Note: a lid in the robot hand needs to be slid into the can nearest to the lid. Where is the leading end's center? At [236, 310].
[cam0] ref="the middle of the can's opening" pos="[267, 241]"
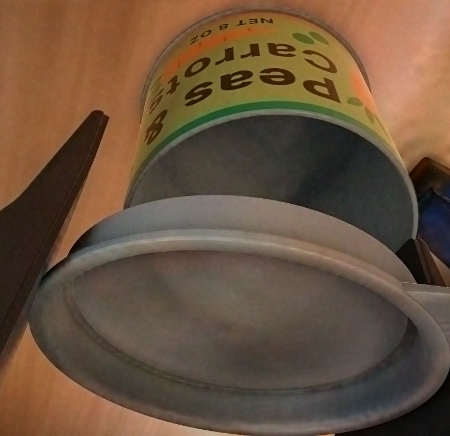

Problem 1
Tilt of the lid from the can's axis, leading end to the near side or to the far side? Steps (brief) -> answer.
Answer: Leading end at [236, 310]
10 mm back along its center line: [230, 365]
If it were straight, that would be at [237, 358]
The difference has a component of 7.9 px to the far side
At about 3.99 px/mm, that's 7.9 / 3.99 = 2.0 mm
Its back end leans asin(2.0 / 10) = 12° that way, so its leading end points to the near side
So: Near side
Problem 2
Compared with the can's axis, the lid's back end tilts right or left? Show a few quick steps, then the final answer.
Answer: Leading end at [236, 310]
10 mm back along its center line: [230, 365]
If it were straight, that would be at [237, 358]
The difference has a component of 8.5 px left
At about 6.34 px/mm, that's 8.5 / 6.34 = 1.3 mm
Its back end leans asin(1.3 / 10) = 7° that way, so its leading end points right
So: Left
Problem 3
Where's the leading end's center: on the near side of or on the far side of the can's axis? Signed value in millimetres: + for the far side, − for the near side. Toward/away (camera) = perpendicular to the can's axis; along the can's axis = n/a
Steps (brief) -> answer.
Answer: Leading end at [236, 310], can at [267, 241]
Gap along the axis ≈ 27.0 mm
Pushed straight in, it lands at [232, 213]
Its miss has a component of 30.7 px to the near side
Scale that way ≈ 3.65 px/mm
Offset = 30.7 / 3.65 = 8.4 mm
So: -8.4
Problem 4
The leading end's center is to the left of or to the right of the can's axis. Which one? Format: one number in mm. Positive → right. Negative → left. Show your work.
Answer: Leading end at [236, 310], can at [267, 241]
Gap along the axis ≈ 27.0 mm
Pushed straight in, it lands at [232, 213]
Its miss has a component of 32.8 px left
Scale that way ≈ 4.75 px/mm
Offset = 32.8 / 4.75 = 6.9 mm
So: -6.9
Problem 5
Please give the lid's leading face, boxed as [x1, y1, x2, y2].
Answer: [64, 193, 420, 384]
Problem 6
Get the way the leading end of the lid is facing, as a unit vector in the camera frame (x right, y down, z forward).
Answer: [0.13, -0.77, 0.63]
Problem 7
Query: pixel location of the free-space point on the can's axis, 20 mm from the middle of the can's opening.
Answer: [275, 311]
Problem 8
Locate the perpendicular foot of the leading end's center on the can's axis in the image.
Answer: [278, 340]
